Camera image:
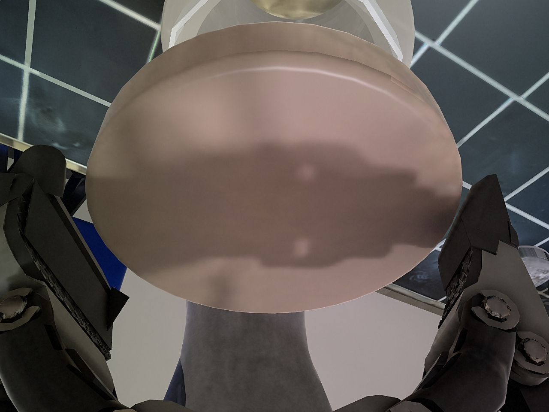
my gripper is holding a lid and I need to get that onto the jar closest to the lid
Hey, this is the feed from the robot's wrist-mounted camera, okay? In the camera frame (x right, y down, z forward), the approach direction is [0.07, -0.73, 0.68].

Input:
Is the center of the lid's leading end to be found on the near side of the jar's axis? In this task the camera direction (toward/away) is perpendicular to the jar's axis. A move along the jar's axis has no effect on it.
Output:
no
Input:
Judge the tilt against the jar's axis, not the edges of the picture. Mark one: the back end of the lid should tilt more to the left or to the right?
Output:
left
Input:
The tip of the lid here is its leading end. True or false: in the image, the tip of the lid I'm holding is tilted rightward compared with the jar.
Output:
False
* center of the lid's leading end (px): (273, 186)
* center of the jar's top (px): (281, 100)
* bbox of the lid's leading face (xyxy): [101, 20, 443, 276]
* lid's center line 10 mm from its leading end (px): (274, 209)
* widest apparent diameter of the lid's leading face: 343 px
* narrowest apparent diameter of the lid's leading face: 256 px
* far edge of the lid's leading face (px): (265, 276)
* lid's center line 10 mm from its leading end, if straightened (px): (271, 209)
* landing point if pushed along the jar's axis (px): (278, 141)
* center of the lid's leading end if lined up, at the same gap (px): (277, 143)
